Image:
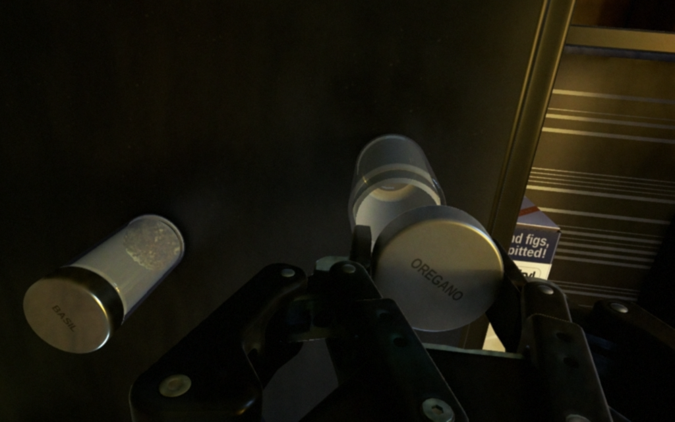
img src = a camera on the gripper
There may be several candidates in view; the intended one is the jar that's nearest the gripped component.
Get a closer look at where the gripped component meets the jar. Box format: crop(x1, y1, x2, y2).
crop(320, 110, 560, 350)
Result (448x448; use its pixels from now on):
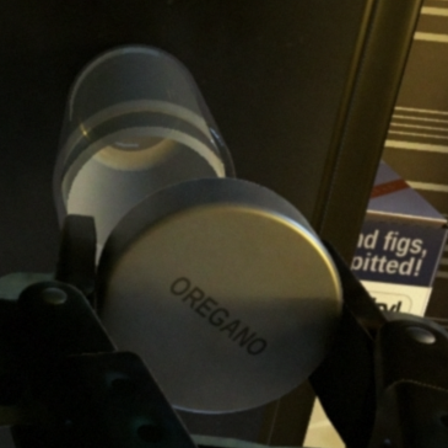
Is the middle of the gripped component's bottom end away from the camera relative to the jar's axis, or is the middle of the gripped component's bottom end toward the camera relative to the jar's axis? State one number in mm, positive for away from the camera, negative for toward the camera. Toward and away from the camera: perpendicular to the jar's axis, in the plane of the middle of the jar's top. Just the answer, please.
9
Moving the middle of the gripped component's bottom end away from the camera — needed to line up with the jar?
No
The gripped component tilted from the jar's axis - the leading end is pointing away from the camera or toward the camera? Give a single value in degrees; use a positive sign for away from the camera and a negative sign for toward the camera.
-0.4
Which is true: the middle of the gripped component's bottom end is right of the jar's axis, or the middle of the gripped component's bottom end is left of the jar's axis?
Right
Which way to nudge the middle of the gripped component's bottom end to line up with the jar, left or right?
Left
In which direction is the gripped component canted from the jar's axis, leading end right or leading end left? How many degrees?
Left, 1.3°
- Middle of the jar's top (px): [143, 191]
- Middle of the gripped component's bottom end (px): [207, 280]
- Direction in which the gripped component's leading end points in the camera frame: [0.06, -0.37, 0.93]
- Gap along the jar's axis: 32 mm
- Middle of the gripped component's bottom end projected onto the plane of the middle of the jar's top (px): [190, 216]
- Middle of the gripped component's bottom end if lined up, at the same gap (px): [151, 250]
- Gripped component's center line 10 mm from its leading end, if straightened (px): [214, 305]
